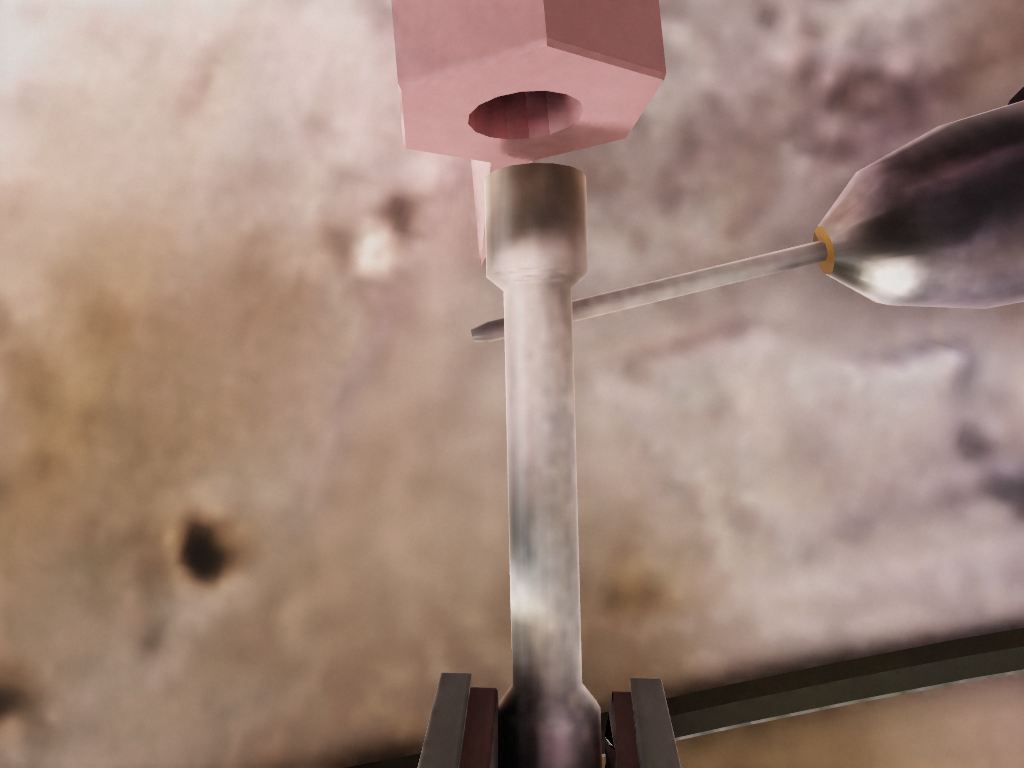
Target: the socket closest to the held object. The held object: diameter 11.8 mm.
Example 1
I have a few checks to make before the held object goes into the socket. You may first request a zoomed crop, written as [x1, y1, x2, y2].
[170, 0, 770, 600]
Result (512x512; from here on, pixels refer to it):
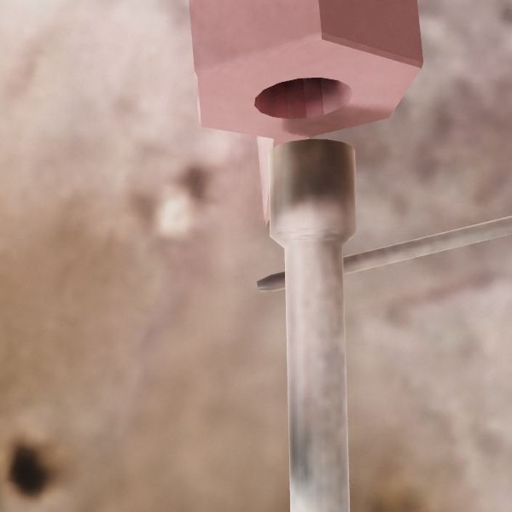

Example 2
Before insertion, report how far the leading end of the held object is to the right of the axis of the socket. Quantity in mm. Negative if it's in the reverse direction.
0.4

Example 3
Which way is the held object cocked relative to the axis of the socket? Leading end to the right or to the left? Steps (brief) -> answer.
Leading end at (311, 153)
30 mm back along its center line: (316, 371)
If it were straight, that would be at (331, 370)
The difference has a component of 14.8 px to the left
At about 7.38 px/mm, that's 14.8 / 7.38 = 2.0 mm
Its back end leans asin(2.0 / 30) = 4° that way, so its leading end points to the right
So: Right

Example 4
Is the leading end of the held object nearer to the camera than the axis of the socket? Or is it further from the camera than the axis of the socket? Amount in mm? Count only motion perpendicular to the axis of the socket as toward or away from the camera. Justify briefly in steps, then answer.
Leading end at (311, 153), socket at (303, 99)
Gap along the axis ≈ 4.7 mm
Pushed straight in, it lands at (308, 120)
Its miss has a component of 20.9 px further from the camera
Scale that way ≈ 2.92 px/mm
Offset = 20.9 / 2.92 = 7.2 mm
So: 7.2 mm further

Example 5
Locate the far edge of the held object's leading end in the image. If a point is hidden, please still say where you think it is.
(312, 165)

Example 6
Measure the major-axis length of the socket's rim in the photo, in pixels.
98

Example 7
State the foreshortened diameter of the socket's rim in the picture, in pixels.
40

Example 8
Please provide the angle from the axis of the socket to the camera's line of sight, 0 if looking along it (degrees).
68

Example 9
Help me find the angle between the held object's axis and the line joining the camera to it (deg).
73

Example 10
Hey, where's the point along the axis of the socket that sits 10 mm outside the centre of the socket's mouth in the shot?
(310, 176)

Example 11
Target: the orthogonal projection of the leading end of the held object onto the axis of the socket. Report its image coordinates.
(306, 135)
